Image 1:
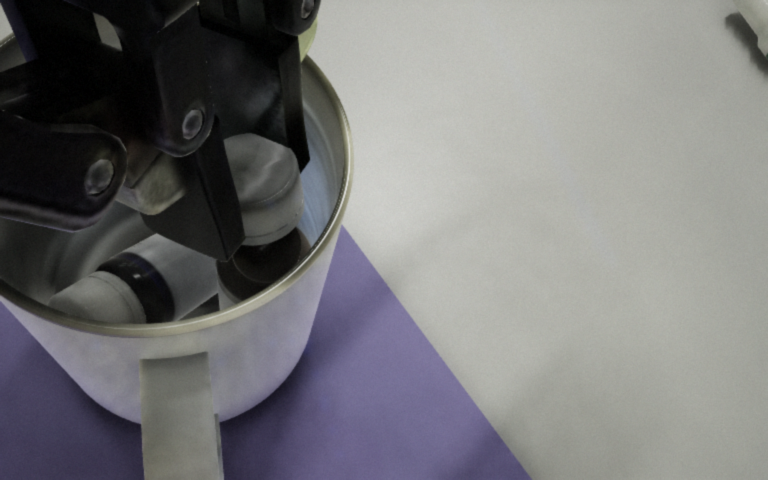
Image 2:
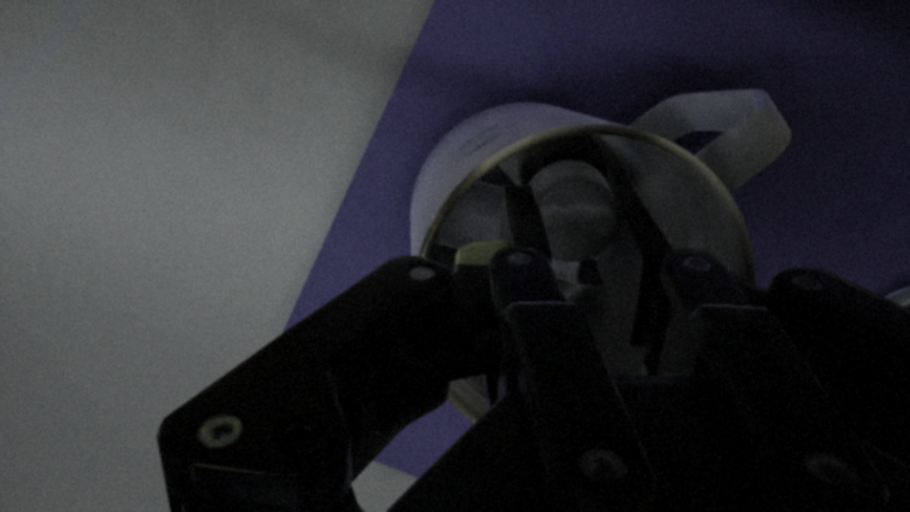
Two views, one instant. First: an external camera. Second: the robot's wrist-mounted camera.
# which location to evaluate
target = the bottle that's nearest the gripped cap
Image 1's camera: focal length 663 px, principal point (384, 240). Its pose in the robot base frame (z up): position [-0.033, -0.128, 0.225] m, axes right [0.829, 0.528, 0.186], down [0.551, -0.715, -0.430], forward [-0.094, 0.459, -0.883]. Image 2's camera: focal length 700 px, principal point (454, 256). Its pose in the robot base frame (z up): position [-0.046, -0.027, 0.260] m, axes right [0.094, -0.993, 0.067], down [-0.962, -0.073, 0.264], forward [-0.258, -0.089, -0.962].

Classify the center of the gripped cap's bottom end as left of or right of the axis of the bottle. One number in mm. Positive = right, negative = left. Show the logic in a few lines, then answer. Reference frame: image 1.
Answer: Leading end at (257, 207), bottle at (266, 243)
Gap along the axis ≈ 8.3 mm
Pushed straight on, it lands at (256, 223)
Its miss has a component of 11.2 px left
Scale that way ≈ 4.32 px/mm
Offset = 11.2 / 4.32 = 2.6 mm
Final answer: -2.6

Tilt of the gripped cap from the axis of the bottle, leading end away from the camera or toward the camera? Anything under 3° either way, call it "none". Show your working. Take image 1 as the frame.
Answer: If it were straight, the gripped cap would be seen about 28° from end-on
It's seen about 38° from end-on
Its tail end leans 38 - 28 = 10° away from the camera, so its leading end points toward the camera
Final answer: Toward

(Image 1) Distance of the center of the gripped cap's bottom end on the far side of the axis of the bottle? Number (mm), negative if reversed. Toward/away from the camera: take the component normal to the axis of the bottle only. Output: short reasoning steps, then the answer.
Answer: Image 1: leading end at (257, 207), bottle at (266, 243)
Image 2: leading end at (566, 200), bottle at (572, 176)
Let g be the gap along the axis, d the offset away from image 1's camera, and s the offset to the right in image 1
s ≈ -2.6 mm
In image 1 it looks 8.1 mm out along the axis: 0.43 g + 0.9 d + 0.02 s = 8.1
In image 2 it looks 2.3 mm out along the axis: 0.27 g - 0.44 d - 0.85 s = 2.3
Solving: g = 8.5 mm, d = 5.0 mm
Final answer: 5.0

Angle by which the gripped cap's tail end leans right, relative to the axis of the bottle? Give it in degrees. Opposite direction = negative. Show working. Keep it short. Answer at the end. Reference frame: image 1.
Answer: Leading end at (257, 207)
10 mm back along its center line: (250, 178)
If it were straight, that would be at (257, 184)
The difference has a component of 8.0 px left
At about 4.8 px/mm, that's 8.0 / 4.8 = 1.7 mm
Its tail end leans asin(1.7 / 10) = 10° that way, so its leading end points right
Final answer: -10
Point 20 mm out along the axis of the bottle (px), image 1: (269, 202)
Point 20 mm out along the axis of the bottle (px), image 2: (591, 189)
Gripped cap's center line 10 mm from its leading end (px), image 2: (572, 217)
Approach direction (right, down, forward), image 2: [-0.07, -0.26, 0.96]
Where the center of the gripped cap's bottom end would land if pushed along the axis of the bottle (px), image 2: (559, 194)

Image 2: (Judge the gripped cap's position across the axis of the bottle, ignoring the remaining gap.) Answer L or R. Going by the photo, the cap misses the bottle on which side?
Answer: L

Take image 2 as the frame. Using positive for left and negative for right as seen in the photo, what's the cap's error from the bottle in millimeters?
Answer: +3.2 mm
